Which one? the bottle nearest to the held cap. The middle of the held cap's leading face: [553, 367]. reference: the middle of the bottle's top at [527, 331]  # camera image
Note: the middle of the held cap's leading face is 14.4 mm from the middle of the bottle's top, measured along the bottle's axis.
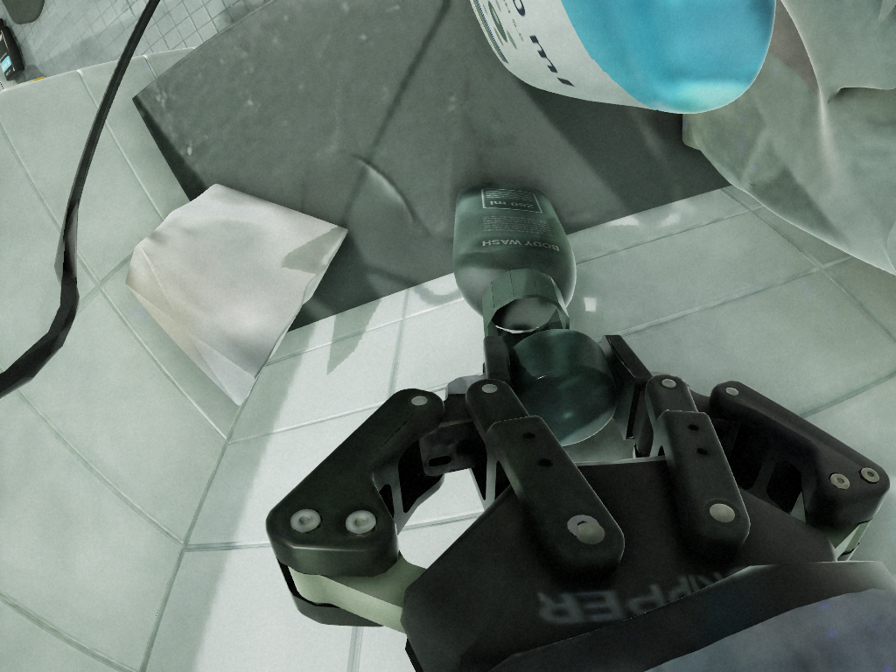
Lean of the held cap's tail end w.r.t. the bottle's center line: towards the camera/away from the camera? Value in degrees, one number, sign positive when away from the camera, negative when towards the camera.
-1
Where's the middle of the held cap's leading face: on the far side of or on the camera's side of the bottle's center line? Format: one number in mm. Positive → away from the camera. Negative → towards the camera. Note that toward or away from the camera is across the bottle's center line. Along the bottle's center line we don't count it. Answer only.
7.5
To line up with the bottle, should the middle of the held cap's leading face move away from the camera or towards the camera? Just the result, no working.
towards
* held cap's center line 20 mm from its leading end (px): [562, 405]
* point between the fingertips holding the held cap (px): [550, 358]
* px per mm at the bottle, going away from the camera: 2.2
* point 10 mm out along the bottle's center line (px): [530, 347]
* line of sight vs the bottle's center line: 37°
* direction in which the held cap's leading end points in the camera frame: [0.02, -0.57, 0.82]
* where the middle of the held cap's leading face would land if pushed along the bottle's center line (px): [547, 342]
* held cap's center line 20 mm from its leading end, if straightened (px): [562, 406]
